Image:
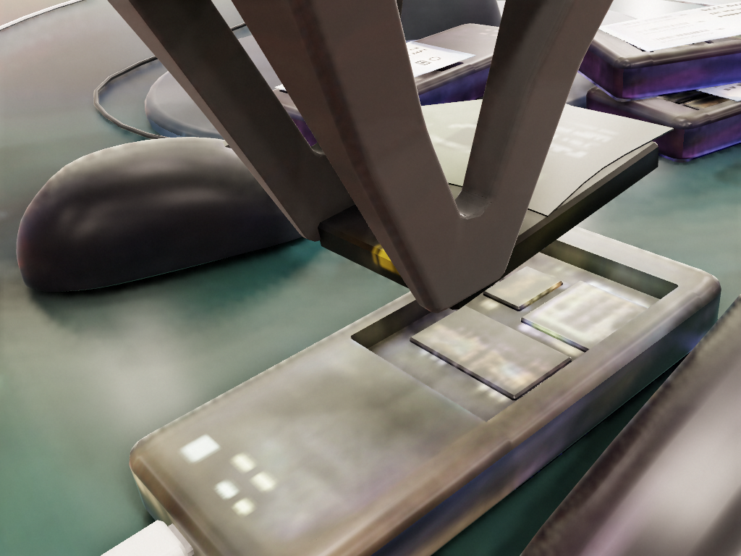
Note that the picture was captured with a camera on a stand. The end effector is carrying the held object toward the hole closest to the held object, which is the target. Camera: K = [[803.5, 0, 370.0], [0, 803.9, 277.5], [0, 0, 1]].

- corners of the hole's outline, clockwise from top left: (347, 337), (536, 232), (681, 285), (486, 423)
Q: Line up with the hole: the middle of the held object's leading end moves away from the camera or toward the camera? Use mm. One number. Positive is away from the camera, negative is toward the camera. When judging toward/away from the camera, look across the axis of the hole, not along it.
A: +3
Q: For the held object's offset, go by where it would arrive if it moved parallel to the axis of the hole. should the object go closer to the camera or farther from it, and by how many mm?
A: farther from the camera, 3 mm
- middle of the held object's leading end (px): (490, 208)
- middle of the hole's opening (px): (515, 311)
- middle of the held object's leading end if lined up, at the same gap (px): (513, 200)
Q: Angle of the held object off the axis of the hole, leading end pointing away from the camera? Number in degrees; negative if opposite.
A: +4
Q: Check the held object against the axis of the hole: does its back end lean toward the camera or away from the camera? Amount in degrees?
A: toward, 4°
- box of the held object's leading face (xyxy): [319, 132, 660, 315]
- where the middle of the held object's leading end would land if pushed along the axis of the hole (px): (494, 319)
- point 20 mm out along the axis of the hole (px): (513, 220)
